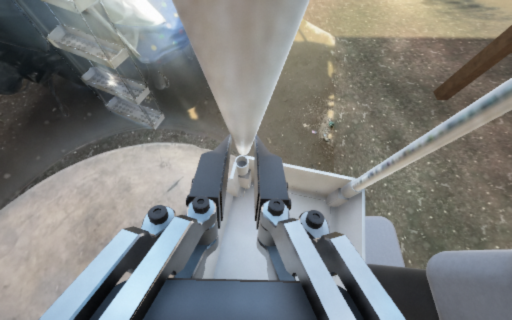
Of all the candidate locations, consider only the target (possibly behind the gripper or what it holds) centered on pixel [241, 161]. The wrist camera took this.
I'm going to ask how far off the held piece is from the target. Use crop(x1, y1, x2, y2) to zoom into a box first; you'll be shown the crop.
crop(200, 80, 300, 180)
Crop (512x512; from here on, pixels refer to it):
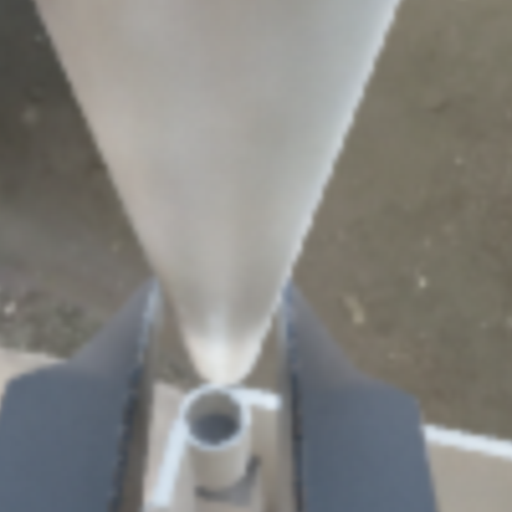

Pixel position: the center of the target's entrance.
(213, 417)

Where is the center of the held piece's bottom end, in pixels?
(223, 353)

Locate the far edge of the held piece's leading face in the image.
(222, 322)

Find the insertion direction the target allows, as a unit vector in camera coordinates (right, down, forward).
[-0.05, 0.40, 0.92]

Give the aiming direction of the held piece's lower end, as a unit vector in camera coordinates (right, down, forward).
[-0.06, 0.02, 1.00]

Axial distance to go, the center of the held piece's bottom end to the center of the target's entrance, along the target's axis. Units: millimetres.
Can't tell exactly from this far: about 14 to 43 mm. A closer look would help.

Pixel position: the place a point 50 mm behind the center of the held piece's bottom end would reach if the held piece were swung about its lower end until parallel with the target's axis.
(222, 233)

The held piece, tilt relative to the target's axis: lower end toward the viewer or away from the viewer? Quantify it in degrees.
Away, 22 degrees

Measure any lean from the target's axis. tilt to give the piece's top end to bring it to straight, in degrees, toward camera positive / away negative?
-22°
